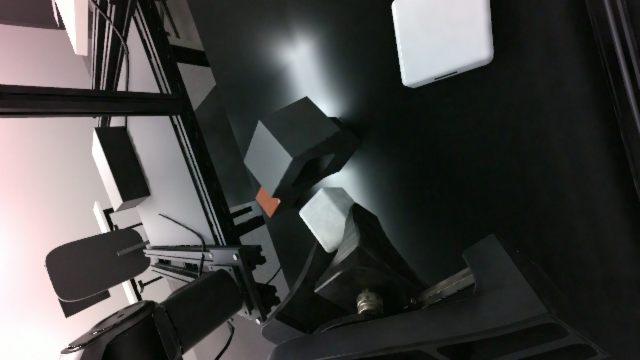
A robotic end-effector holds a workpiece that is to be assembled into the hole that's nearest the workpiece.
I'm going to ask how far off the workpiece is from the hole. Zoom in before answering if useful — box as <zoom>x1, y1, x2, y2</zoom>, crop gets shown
<zoom>230, 100, 360, 230</zoom>
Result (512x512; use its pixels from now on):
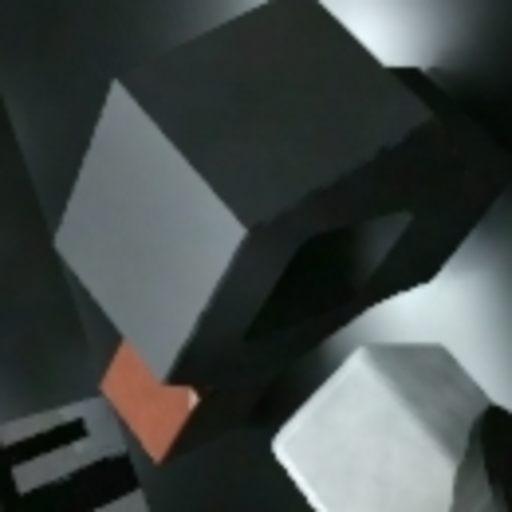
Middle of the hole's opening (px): (331, 274)
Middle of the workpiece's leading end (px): (356, 387)
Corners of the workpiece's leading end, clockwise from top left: (361, 337), (438, 338), (352, 425), (263, 442)
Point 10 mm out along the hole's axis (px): (364, 311)
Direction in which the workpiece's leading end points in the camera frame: [-0.60, -0.72, 0.35]
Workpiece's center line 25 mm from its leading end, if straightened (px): (446, 492)
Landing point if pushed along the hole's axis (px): (290, 309)
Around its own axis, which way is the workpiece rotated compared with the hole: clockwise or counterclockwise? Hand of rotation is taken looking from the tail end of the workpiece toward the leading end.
Clockwise
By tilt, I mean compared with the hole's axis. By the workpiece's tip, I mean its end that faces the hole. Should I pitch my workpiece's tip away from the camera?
No.
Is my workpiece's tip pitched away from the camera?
Yes.
